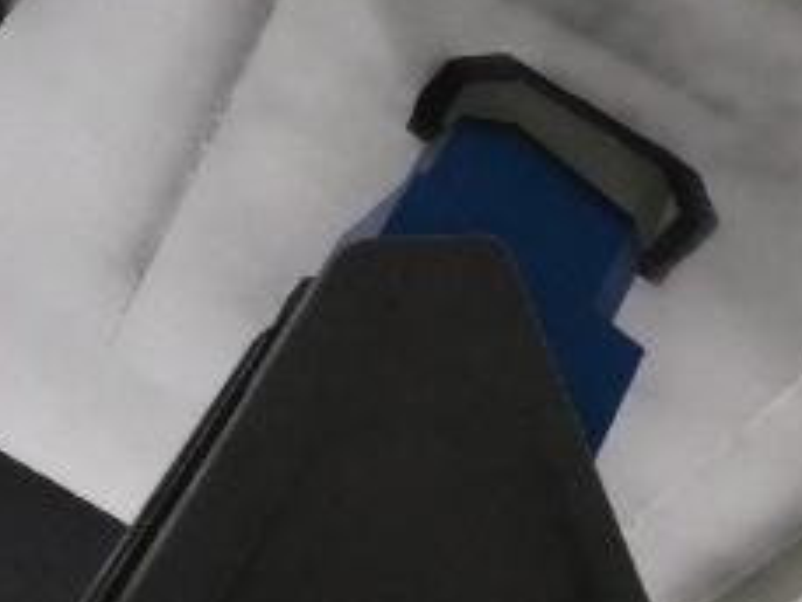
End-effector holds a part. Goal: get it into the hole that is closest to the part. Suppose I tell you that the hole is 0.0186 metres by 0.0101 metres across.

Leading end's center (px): [543, 196]
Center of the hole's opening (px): [565, 161]
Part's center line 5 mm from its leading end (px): [518, 242]
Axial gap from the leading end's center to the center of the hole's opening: 2 mm
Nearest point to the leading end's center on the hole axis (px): [556, 178]
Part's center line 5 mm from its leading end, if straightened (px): [518, 243]
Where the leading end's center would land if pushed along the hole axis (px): [552, 179]

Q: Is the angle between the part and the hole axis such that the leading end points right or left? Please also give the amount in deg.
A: 0.7° right

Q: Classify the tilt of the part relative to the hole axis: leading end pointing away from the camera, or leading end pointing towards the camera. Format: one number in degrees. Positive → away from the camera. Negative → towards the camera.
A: 0.9

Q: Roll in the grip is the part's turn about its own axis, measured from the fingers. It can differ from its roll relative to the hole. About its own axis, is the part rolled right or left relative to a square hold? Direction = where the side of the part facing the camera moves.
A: Right

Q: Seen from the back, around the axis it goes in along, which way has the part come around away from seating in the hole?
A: Clockwise

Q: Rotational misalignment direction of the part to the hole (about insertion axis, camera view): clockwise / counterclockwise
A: clockwise
